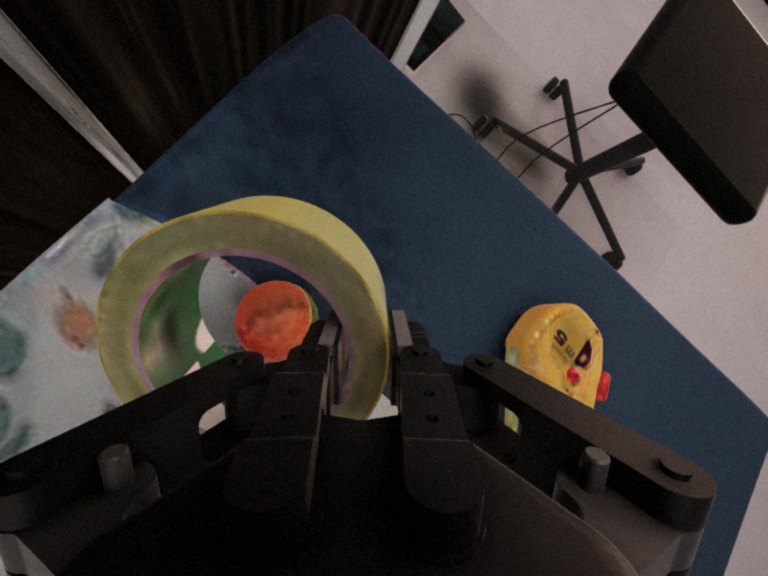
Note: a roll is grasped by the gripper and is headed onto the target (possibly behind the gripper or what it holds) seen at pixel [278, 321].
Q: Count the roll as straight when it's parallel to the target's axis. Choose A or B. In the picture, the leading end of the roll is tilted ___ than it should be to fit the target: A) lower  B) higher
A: B
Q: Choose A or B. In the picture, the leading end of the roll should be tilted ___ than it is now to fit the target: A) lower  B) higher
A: A
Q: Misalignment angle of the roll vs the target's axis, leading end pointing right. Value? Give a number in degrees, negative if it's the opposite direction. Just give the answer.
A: 14.2
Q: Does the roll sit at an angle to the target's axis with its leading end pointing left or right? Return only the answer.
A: right
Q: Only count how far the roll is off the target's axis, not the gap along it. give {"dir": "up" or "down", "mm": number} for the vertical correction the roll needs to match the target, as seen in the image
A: {"dir": "down", "mm": 7.0}
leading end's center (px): (277, 306)
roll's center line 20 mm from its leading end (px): (266, 324)
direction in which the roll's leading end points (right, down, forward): [-0.02, -0.33, 0.94]
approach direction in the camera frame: [-0.29, 0.08, 0.95]
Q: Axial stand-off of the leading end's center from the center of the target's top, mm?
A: Hard to tell when looking along the axis: about 11 to 34 mm. A side view would help.
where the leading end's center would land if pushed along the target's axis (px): (276, 308)
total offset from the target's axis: 7.1 mm
